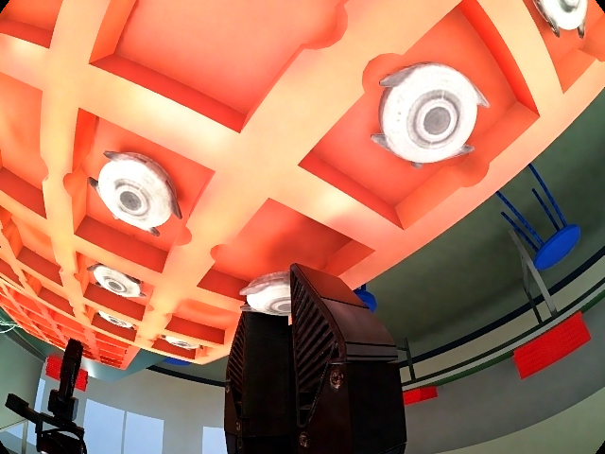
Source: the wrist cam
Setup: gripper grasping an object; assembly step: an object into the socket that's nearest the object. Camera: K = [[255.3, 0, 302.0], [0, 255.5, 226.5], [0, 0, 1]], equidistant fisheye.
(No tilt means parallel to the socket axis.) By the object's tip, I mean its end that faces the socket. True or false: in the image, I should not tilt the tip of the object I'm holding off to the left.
True

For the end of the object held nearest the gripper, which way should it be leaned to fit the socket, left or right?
left

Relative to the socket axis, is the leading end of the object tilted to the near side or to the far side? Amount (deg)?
Near side, 6°

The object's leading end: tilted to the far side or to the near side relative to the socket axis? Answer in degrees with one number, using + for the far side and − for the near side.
-6

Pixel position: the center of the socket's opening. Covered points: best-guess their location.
[276, 271]

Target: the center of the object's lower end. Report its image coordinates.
[289, 287]

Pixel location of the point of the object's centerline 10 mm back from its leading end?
[290, 306]

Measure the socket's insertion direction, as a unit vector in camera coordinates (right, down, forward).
[-0.04, -0.72, 0.69]

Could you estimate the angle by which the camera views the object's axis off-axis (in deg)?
66°

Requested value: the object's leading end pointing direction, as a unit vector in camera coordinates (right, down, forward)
[-0.07, -0.79, 0.60]

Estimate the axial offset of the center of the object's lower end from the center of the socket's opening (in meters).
0.0100 m

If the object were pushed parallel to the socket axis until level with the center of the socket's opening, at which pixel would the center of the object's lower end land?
[288, 271]

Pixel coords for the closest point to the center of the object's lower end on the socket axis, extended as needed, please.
[275, 287]

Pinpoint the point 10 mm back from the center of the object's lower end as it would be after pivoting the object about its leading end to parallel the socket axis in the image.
[289, 305]
